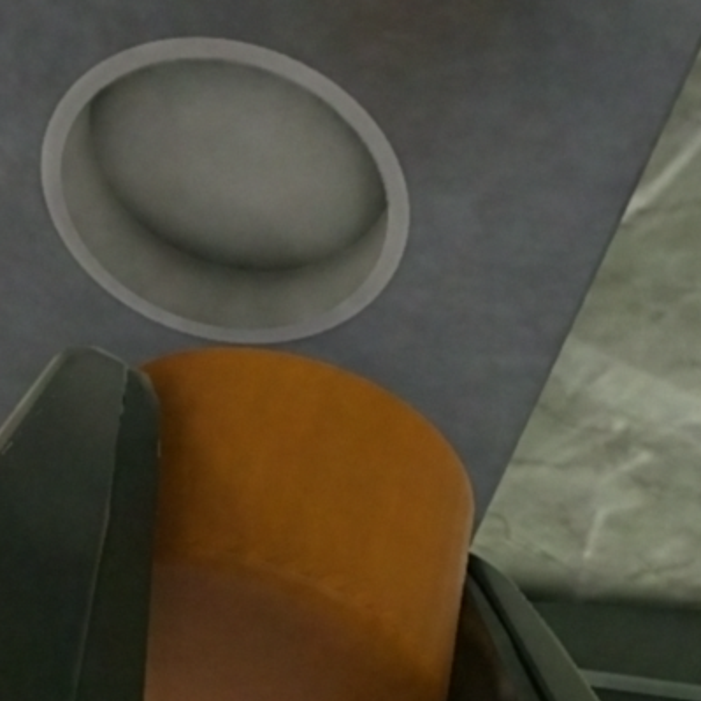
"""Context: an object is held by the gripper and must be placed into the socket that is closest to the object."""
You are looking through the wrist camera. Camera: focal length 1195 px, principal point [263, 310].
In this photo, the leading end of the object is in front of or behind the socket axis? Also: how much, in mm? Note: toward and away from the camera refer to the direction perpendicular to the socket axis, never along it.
in front, 2.8 mm

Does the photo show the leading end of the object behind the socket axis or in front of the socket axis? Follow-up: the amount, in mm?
in front, 2.8 mm

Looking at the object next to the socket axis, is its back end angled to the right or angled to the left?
left

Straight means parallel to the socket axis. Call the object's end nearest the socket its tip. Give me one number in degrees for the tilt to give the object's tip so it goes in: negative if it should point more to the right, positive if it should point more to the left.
+2°

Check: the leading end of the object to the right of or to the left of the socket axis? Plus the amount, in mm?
right, 10.6 mm

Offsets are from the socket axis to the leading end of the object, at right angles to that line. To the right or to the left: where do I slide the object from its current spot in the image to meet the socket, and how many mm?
To the left, 10.6 mm

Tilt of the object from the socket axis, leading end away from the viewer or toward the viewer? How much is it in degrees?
toward, 3 degrees

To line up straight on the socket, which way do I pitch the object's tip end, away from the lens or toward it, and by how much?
Away from the lens, 3°
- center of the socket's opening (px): [221, 205]
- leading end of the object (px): [275, 486]
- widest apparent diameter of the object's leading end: 394 px
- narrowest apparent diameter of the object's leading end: 236 px
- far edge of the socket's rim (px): [193, 321]
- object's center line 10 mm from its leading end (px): [242, 606]
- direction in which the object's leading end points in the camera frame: [0.22, -0.68, 0.69]
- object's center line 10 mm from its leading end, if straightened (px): [248, 603]
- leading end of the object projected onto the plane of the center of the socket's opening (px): [338, 215]
